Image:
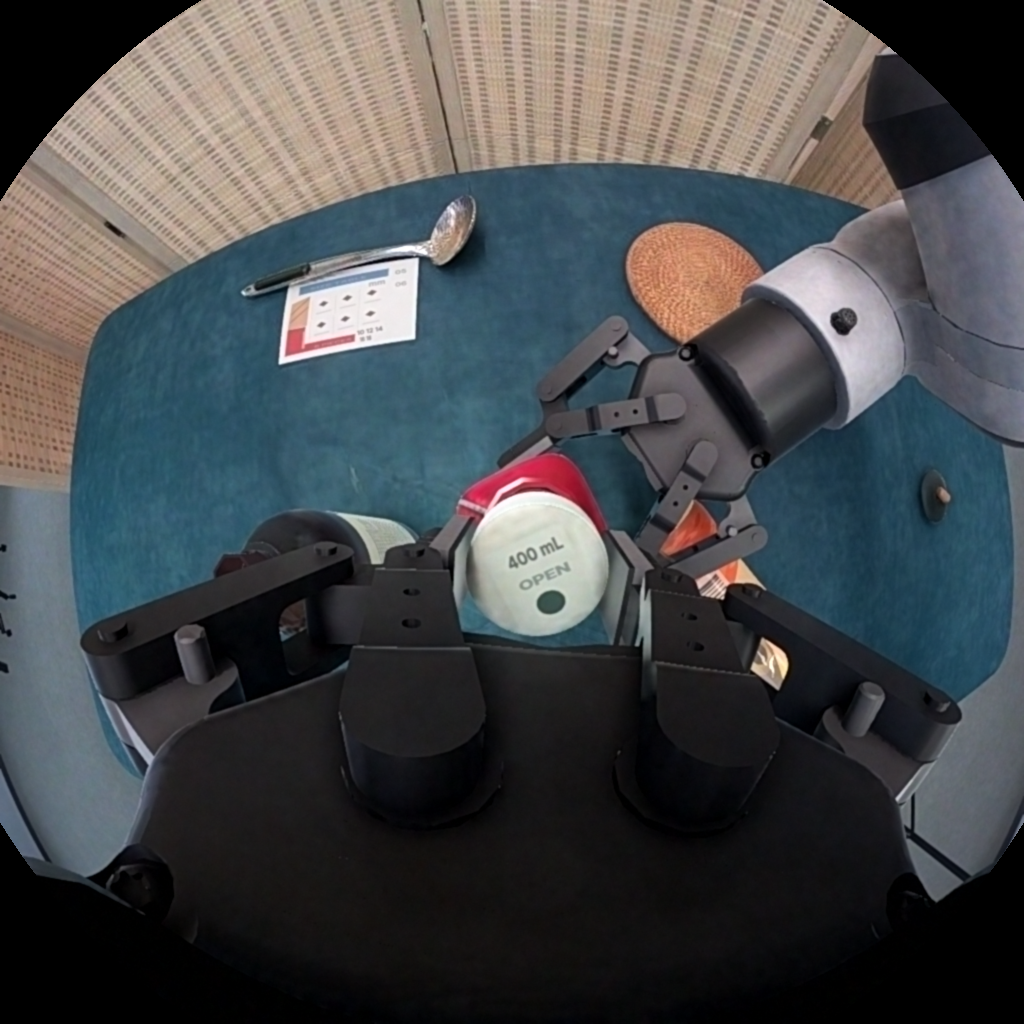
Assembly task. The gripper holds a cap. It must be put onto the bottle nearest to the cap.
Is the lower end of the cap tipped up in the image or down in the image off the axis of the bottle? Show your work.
Lower end at (536, 554)
10 mm back along its center line: (536, 565)
If it were straight, that would be at (536, 556)
The difference has a component of 9.3 px down in the image
At about 3.41 px/mm, that's 9.3 / 3.41 = 2.7 mm
Its back end leans asin(2.7 / 10) = 16° that way, so its lower end points up in the image
Answer: Up
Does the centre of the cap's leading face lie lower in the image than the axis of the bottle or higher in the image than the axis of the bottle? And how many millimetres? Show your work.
Lower end at (536, 554), bottle at (534, 528)
Gap along the axis ≈ 7.3 mm
Pushed straight on, it lands at (536, 553)
Its miss has a component of 25.3 px down in the image
Scale that way ≈ 3.0 px/mm
Offset = 25.3 / 3.0 = 8.4 mm
Answer: 8.4 mm lower
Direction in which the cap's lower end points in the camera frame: [0.05, -0.22, 0.97]
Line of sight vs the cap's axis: 19 deg
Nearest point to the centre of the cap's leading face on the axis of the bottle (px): (534, 528)
